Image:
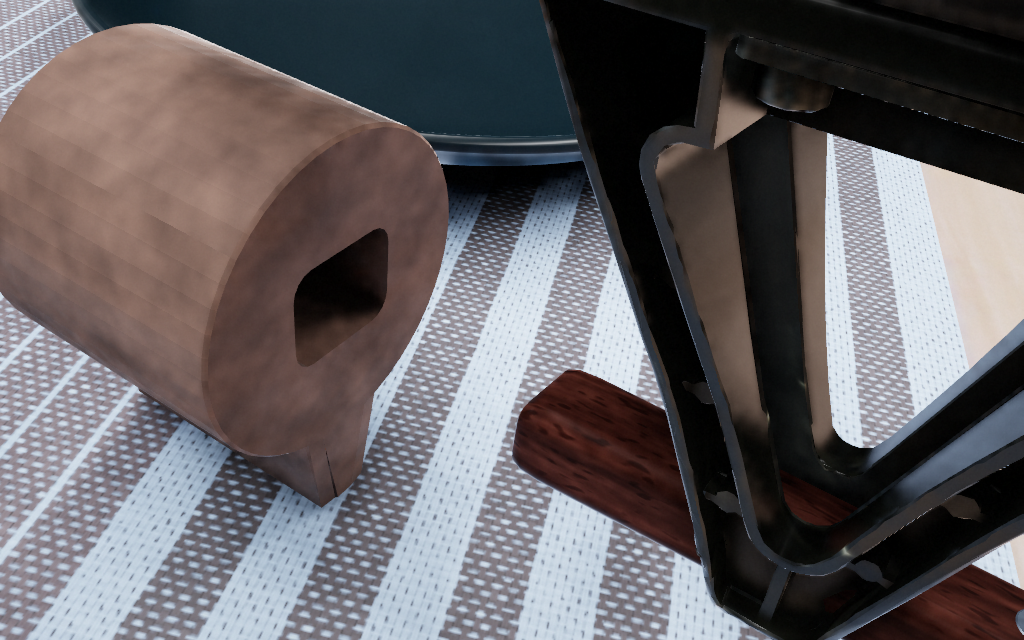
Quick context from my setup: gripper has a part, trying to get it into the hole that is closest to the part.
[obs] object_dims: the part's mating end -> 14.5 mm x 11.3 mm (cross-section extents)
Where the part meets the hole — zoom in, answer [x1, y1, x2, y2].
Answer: [180, 40, 760, 620]
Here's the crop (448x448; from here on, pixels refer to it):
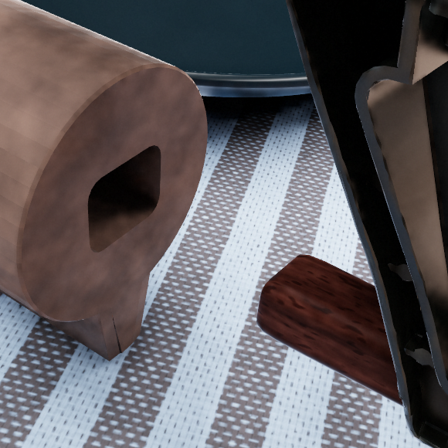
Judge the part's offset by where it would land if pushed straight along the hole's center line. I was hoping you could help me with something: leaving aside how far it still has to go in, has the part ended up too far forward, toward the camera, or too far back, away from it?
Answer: back
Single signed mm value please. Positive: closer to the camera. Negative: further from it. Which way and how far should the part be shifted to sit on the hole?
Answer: 2.6
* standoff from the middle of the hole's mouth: 33.3 mm
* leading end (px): x=276, y=287
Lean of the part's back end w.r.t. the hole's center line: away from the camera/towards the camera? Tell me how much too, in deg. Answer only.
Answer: 1° towards
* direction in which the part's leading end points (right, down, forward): [-0.83, -0.40, 0.40]
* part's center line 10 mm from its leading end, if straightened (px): x=326, y=313
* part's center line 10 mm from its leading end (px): x=326, y=313
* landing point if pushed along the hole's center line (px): x=129, y=208
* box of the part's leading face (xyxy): [252, 251, 299, 324]
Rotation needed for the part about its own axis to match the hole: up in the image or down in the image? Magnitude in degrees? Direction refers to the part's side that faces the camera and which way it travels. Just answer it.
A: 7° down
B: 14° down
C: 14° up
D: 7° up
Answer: A
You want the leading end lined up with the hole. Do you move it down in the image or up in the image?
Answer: up
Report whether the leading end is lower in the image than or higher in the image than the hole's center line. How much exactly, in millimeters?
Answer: 1.5 mm lower
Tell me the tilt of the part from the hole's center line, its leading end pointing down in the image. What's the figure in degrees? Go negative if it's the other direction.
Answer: +1
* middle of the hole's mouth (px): x=126, y=198
